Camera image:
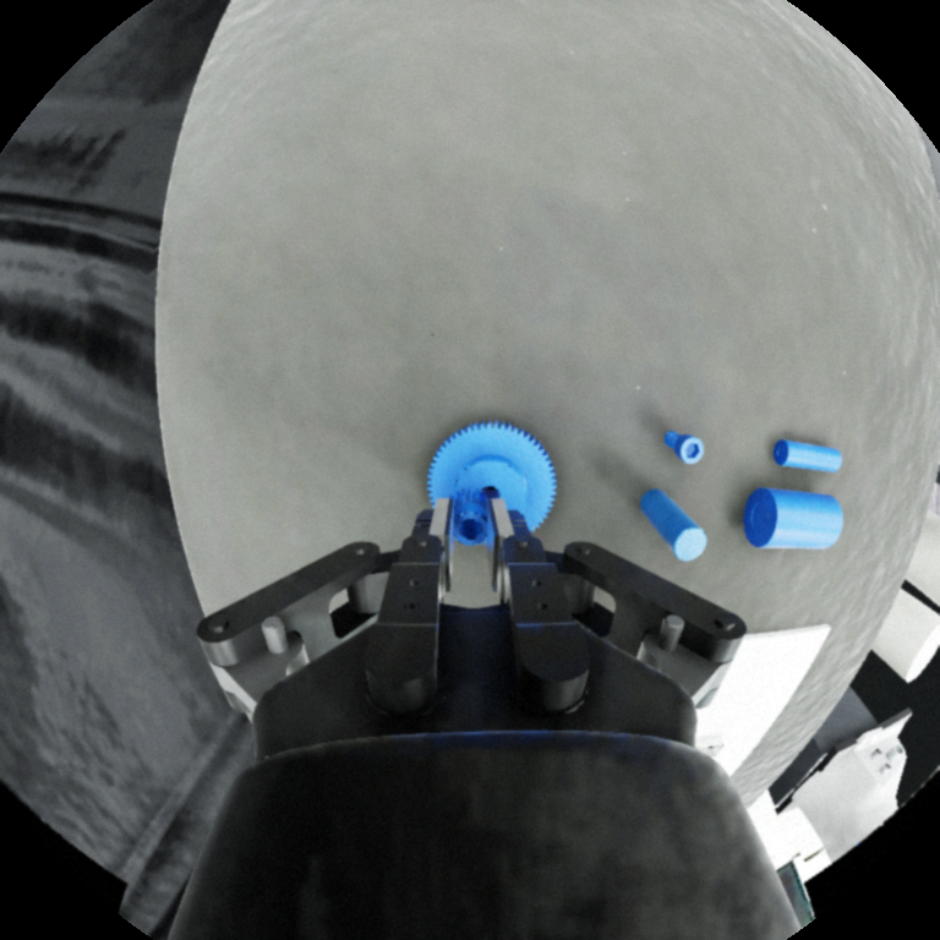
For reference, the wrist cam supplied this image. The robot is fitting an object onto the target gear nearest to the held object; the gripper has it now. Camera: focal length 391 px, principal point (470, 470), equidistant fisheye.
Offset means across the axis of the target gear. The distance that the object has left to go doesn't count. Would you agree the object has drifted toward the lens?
No
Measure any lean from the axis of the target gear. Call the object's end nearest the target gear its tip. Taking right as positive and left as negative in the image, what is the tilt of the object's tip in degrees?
-7.3°
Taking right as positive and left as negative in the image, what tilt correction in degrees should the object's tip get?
7.3°
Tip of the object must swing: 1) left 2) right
2
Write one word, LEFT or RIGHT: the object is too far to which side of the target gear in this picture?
LEFT
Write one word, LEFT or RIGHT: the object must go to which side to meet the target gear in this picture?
RIGHT
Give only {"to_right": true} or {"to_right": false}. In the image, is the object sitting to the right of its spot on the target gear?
{"to_right": false}
